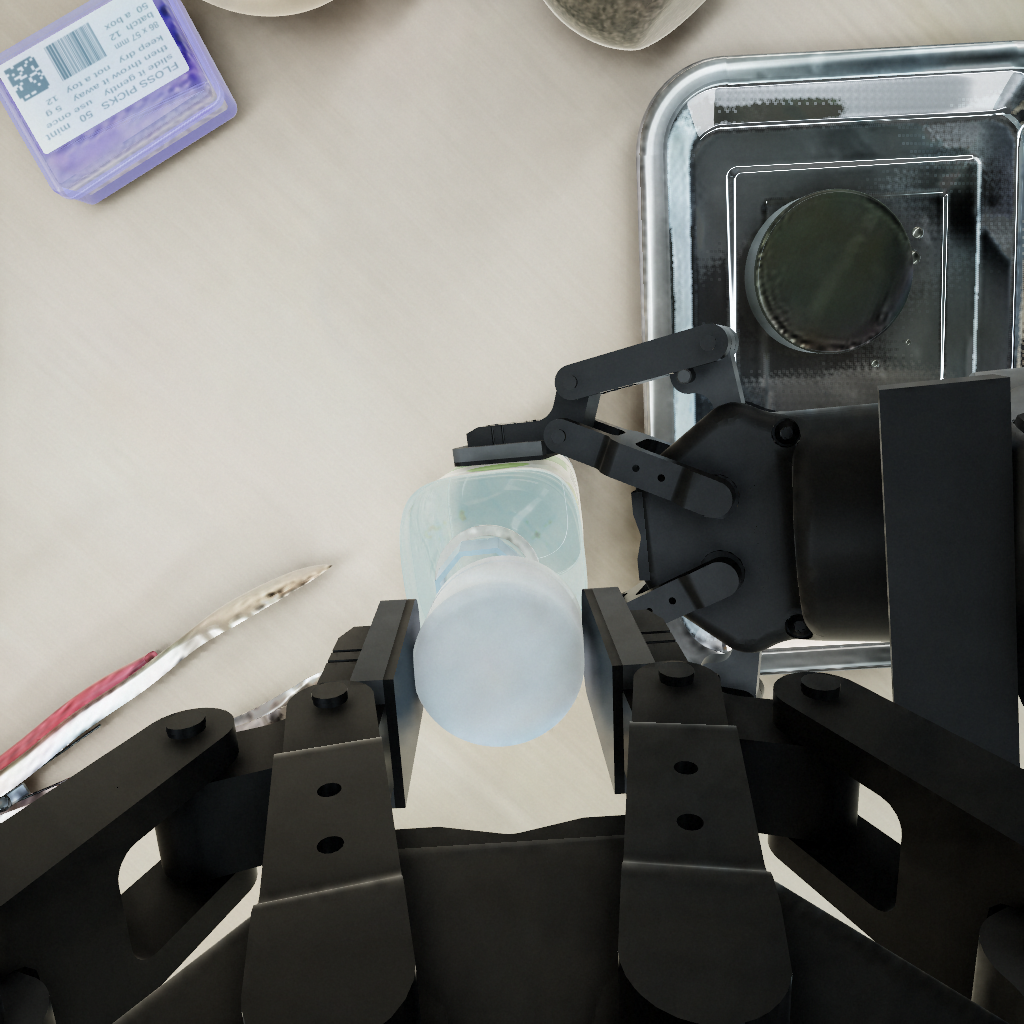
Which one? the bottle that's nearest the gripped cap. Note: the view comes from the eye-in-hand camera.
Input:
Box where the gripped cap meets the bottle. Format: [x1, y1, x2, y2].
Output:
[280, 420, 640, 780]
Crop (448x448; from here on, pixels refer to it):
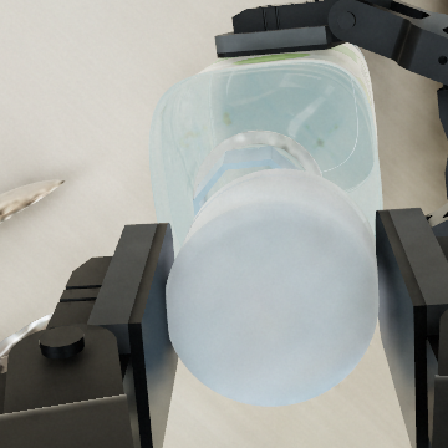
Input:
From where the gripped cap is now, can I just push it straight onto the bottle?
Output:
No. Swing the gripped cap's back end 2 deg up in the image, pivoting on its leading end. Move the gripped cap 5 mm left and 7 mm down in the image. Then slide it straight on.
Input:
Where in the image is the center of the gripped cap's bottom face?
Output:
(280, 262)
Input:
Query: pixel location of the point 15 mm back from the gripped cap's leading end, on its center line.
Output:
(282, 295)
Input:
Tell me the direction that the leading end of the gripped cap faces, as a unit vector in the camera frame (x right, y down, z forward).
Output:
[-0.03, -0.18, 0.98]
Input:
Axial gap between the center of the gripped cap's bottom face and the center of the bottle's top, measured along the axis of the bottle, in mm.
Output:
Can't tell exactly when looking along the axis: probably 44 to 68 mm. A side view would settle it.
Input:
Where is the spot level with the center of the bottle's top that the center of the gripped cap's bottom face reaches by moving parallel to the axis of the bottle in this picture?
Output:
(277, 187)
